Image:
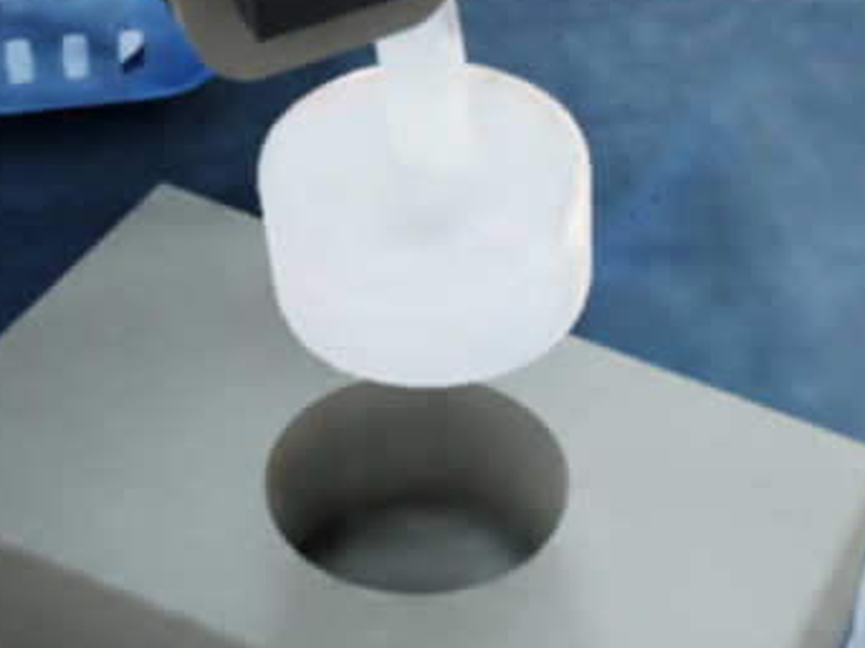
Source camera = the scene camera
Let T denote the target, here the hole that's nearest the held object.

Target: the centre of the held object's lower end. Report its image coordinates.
(436,287)
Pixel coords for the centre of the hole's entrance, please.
(419,478)
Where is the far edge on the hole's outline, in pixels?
(420,373)
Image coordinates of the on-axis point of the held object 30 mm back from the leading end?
(412,35)
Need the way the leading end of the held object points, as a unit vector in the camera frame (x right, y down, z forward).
[-0.05, 0.68, 0.73]
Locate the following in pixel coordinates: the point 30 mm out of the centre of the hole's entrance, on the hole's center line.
(420,268)
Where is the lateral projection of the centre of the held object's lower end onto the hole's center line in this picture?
(420,307)
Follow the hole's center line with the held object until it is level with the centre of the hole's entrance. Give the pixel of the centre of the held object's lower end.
(433,457)
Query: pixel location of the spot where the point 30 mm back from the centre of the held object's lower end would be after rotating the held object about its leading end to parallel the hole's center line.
(440,34)
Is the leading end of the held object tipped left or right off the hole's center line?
right
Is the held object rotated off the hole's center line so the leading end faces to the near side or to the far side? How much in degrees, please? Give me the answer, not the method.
0 degrees
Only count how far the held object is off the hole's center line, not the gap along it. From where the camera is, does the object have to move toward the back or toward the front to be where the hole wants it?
front
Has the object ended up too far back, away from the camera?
Yes
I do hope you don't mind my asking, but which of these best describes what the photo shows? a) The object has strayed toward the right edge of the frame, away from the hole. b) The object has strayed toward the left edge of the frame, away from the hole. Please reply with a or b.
a
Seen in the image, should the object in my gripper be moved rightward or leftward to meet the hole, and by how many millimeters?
Leftward, 1.6 mm
